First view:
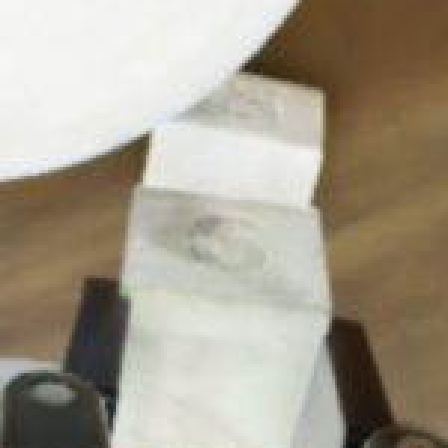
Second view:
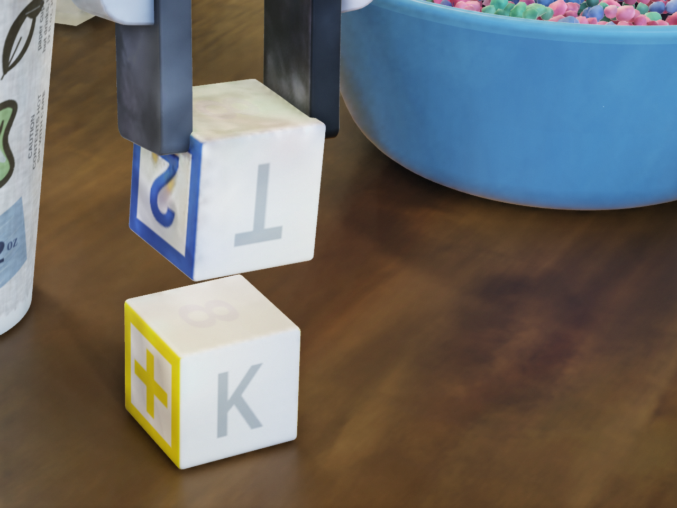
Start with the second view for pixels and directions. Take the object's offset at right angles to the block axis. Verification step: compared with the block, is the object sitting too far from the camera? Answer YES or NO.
NO

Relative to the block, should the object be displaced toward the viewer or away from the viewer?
Away from the viewer

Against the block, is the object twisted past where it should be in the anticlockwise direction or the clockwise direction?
anticlockwise

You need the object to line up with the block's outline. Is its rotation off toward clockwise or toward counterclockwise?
It's off toward counterclockwise.

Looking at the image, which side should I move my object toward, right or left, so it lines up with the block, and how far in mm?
Left, 1.7 mm

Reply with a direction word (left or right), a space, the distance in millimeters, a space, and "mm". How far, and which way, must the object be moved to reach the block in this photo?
left 1.7 mm

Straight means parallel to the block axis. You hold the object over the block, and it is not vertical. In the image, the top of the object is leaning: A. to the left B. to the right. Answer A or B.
B

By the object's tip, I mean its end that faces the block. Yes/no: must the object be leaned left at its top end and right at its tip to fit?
yes

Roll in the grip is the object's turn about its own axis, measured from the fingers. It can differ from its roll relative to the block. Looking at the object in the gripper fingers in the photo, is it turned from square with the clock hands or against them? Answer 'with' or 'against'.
against

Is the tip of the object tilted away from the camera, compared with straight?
No
